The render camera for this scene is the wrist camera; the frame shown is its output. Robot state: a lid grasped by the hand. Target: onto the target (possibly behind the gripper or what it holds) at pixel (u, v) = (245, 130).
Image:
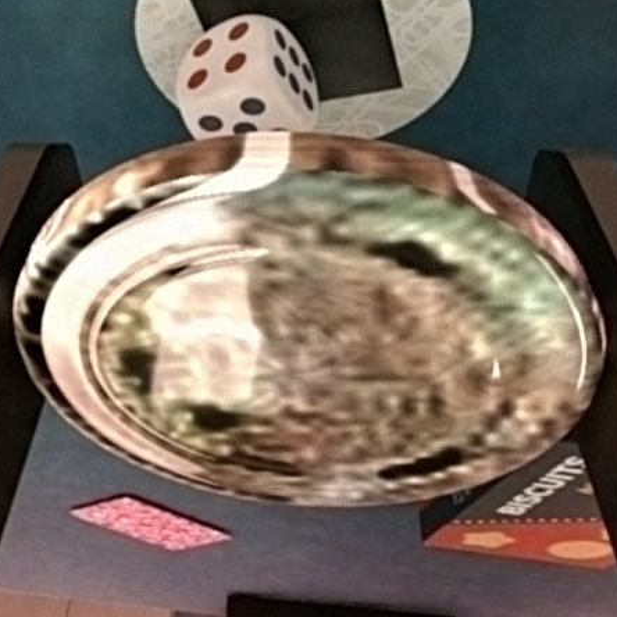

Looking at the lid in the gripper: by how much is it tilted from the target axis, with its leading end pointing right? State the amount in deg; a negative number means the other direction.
1
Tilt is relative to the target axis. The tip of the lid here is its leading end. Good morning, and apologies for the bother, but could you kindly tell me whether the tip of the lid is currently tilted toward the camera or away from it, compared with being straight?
Away
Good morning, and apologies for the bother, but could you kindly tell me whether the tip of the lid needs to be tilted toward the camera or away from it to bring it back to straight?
Toward
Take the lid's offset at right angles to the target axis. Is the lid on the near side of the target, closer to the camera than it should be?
Yes
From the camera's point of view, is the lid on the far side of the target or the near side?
The near side
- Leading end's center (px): (296, 338)
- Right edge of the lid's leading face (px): (583, 361)
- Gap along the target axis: 32.4 mm
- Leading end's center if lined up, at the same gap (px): (228, 355)
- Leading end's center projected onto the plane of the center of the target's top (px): (295, 109)
